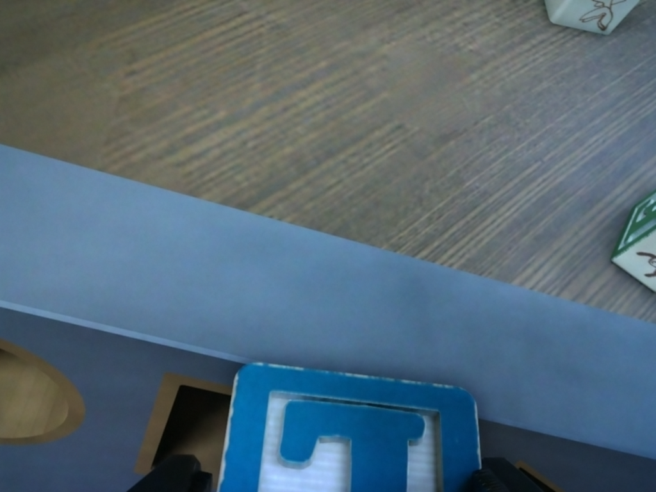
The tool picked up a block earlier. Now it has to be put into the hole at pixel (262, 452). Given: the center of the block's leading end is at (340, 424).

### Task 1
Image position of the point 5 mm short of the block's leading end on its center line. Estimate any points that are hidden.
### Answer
(338, 458)
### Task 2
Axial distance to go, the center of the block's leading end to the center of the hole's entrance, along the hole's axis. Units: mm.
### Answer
2.2 mm
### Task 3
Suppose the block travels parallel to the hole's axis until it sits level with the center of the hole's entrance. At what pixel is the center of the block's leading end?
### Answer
(341, 410)
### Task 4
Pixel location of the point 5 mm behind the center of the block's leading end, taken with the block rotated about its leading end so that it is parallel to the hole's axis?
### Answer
(338, 457)
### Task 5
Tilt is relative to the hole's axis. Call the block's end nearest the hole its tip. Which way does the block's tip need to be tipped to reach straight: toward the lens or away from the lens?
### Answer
Away from the lens, by 2°.
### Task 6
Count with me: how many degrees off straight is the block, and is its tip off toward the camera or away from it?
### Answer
2 degrees, toward the camera.
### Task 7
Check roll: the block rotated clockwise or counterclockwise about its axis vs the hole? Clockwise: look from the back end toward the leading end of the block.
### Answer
counterclockwise
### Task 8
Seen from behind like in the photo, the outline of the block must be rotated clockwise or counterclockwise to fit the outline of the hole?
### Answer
clockwise
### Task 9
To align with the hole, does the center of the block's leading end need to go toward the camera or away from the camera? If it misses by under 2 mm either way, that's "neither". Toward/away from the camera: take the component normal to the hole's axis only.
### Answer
away
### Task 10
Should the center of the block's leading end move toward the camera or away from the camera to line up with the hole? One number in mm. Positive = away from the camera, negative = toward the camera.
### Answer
16.3
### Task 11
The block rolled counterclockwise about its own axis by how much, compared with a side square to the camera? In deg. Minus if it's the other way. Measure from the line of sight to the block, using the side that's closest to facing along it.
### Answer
-7
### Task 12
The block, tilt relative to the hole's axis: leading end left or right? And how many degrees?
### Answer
left, 1°
